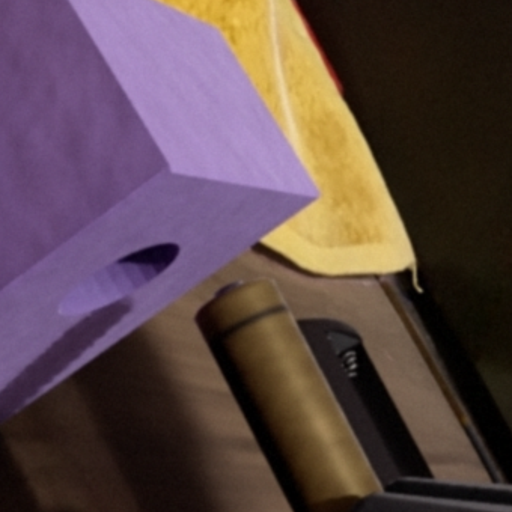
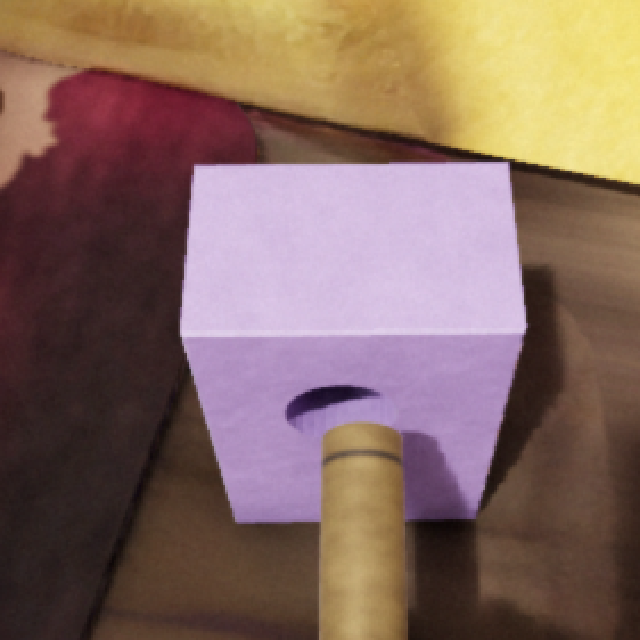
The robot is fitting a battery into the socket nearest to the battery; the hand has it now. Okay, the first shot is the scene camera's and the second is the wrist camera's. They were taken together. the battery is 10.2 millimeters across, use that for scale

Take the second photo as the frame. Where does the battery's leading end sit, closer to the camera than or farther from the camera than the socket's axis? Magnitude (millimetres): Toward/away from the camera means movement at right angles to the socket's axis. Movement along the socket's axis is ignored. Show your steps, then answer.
The second photo: leading end at (362, 428), socket at (341, 414)
The first photo: leading end at (227, 288), socket at (120, 279)
Let g be the gap along the axis, d the offset away from the second photo's camera, and s the offset to the right in the second photo
s ≈ 2.7 mm
In the second photo it looks 1.8 mm out along the axis: 0.87 g + 0.49 d - 0.01 s = 1.8
In the first photo it looks 10.1 mm across the axis (right is positive): -0.9 d + 0.43 s = 10.1
Solving: g = 7.7 mm, d = -9.9 mm
So: Closer, 9.9 mm

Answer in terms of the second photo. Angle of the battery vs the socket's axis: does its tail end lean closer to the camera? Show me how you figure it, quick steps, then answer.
If it were straight, the battery would be seen about 62° from end-on
It's seen about 66° from end-on
Its tail end leans 66 - 62 = 4° farther from the camera, so its leading end points closer to the camera
So: No

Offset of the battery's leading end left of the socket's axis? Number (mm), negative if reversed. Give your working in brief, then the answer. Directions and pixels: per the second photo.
Leading end at (362, 428), socket at (341, 414)
Gap along the axis ≈ 7.6 mm
Pushed straight in, it lands at (361, 377)
Its miss has a component of 20.1 px right
Scale that way ≈ 7.42 px/mm
Offset = 20.1 / 7.42 = 2.7 mm
So: -2.7

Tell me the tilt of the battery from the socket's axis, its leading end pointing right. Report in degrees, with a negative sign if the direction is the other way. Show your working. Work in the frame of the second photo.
Leading end at (362, 428)
20 mm back along its center line: (363, 582)
If it were straight, that would be at (364, 578)
The difference has a component of 1.6 px left
At about 8.48 px/mm, that's 1.6 / 8.48 = 0.2 mm
Its tail end leans asin(0.2 / 20) = 1° that way, so its leading end points right
So: 1
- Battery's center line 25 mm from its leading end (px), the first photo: (325, 477)
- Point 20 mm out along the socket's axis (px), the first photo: (207, 424)
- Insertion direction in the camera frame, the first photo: [-0.53, -0.84, 0.09]
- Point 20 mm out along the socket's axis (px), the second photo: (342, 548)
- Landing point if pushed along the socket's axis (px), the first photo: (194, 234)
